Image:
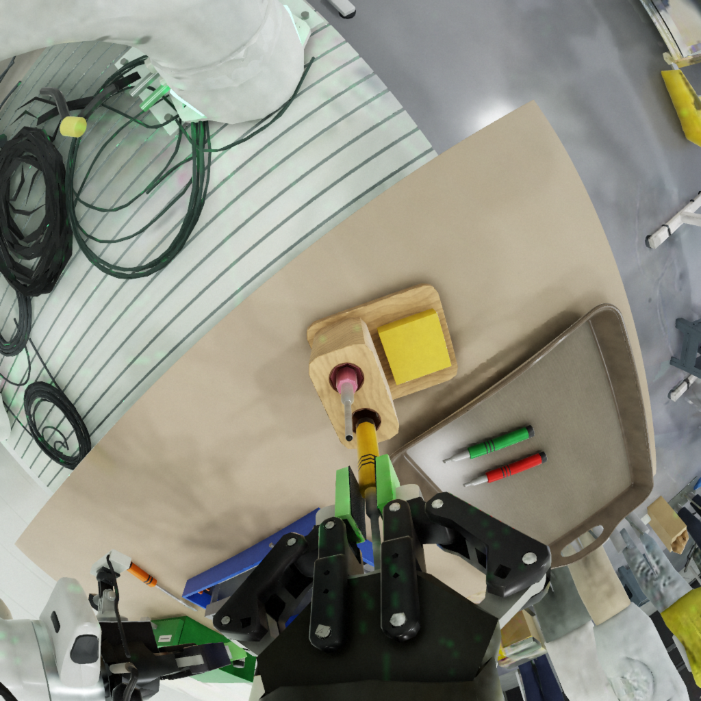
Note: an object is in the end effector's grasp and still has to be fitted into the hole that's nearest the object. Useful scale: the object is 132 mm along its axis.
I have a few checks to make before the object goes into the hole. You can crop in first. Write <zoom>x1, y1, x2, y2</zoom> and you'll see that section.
<zoom>310, 380, 410, 480</zoom>
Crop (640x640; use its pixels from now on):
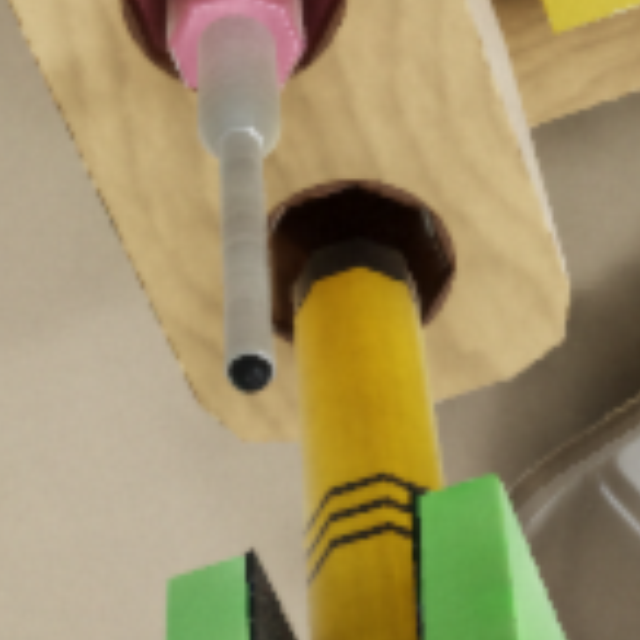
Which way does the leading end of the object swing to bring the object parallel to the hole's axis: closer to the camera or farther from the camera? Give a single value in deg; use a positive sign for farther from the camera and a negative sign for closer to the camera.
-4.2
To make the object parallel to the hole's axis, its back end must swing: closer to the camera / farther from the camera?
farther
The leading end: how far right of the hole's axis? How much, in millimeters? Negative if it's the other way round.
0.3
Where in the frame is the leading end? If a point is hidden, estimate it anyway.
(354, 285)
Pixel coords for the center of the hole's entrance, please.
(349, 270)
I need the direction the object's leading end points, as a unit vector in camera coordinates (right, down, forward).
[-0.01, -0.31, 0.95]
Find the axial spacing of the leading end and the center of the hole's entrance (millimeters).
2.7 mm
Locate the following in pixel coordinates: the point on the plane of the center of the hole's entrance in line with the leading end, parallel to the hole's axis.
(352, 272)
